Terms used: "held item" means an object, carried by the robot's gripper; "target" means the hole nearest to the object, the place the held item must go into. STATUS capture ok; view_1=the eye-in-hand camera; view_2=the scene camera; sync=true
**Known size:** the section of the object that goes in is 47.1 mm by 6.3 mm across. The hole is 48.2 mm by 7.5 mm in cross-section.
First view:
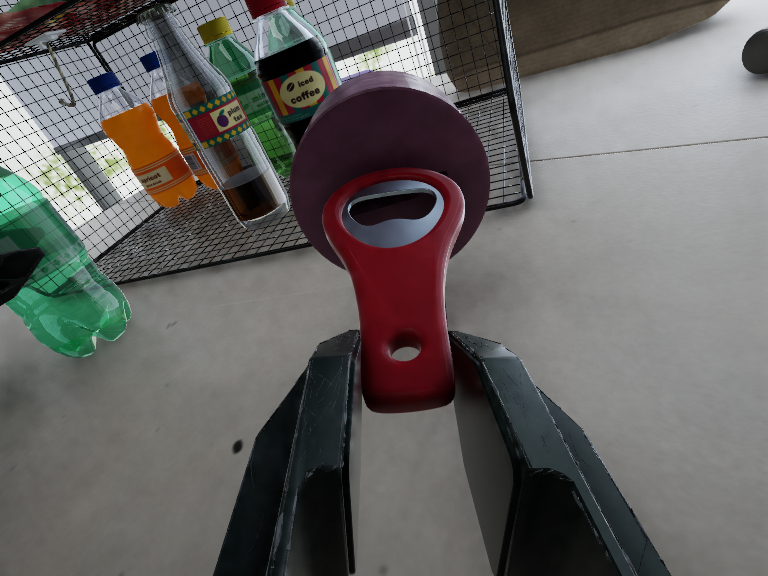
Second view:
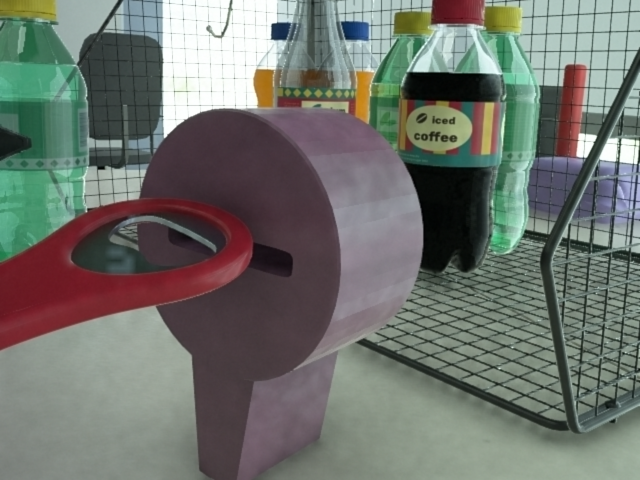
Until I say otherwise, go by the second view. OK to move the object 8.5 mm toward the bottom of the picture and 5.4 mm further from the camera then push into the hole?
Not yet. Tilt the object's tail end 9° toward the top of the picture and 6° nearer to the camera, pivoting on its leading end. Twist it 8° anticlockwise, as seen from its tail end. Then make that move, and push it straight in.
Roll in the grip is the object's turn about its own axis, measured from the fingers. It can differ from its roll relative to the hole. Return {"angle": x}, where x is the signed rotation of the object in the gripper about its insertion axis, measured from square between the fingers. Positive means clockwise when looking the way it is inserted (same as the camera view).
{"angle": -8}
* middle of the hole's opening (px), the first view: (390, 195)
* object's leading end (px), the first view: (389, 173)
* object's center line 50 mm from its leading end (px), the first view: (397, 260)
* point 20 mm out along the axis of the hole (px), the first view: (392, 216)
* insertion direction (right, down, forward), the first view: [-0.03, -0.55, 0.83]
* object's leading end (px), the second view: (226, 216)
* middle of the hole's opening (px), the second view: (226, 247)
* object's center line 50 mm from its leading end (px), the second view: (67, 280)
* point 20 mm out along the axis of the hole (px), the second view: (173, 259)
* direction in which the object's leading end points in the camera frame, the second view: [0.63, -0.31, 0.71]
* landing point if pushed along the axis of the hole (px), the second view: (234, 215)
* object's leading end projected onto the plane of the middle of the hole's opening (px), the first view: (389, 170)
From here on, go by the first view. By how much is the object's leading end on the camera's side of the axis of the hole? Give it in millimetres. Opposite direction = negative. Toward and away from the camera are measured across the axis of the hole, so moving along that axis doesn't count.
+10.1
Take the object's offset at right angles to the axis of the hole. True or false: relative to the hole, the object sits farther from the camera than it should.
False
